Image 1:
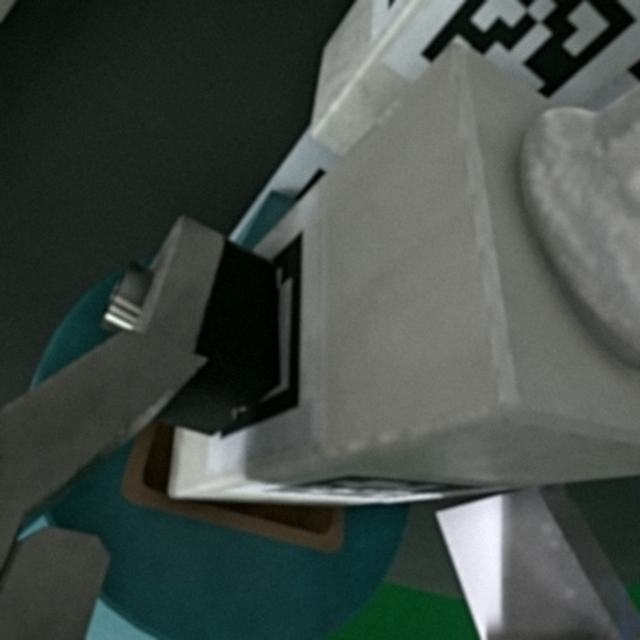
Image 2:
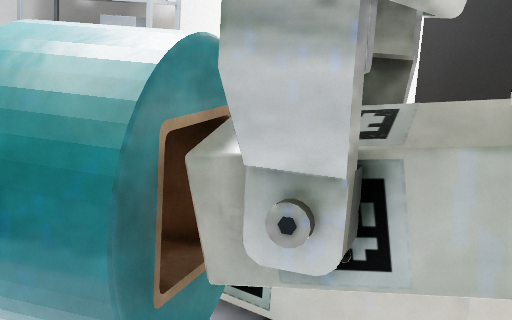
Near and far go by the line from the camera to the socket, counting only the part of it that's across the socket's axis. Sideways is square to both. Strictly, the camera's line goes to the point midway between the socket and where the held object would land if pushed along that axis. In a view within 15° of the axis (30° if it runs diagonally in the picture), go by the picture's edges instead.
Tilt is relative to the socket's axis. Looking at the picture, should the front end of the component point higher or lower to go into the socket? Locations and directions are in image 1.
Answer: lower

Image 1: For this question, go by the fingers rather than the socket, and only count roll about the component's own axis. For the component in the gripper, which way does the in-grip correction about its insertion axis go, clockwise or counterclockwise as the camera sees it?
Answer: clockwise

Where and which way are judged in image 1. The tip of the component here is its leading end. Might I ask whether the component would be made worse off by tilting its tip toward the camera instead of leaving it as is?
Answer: No

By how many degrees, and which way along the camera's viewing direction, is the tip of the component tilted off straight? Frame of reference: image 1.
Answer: 6.2° away from the camera

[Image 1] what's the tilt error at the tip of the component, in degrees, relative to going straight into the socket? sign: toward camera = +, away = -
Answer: -6.2°

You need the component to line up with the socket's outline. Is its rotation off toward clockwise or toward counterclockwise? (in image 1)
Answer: It's off toward counterclockwise.

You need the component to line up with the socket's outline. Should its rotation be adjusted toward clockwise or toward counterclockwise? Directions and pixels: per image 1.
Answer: It should be adjusted toward clockwise.

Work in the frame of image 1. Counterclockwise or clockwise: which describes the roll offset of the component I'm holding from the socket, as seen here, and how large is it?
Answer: Counterclockwise, 11.3°.

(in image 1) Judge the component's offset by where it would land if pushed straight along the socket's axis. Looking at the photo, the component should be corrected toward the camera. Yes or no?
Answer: No

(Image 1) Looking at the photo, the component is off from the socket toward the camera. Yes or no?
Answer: Yes
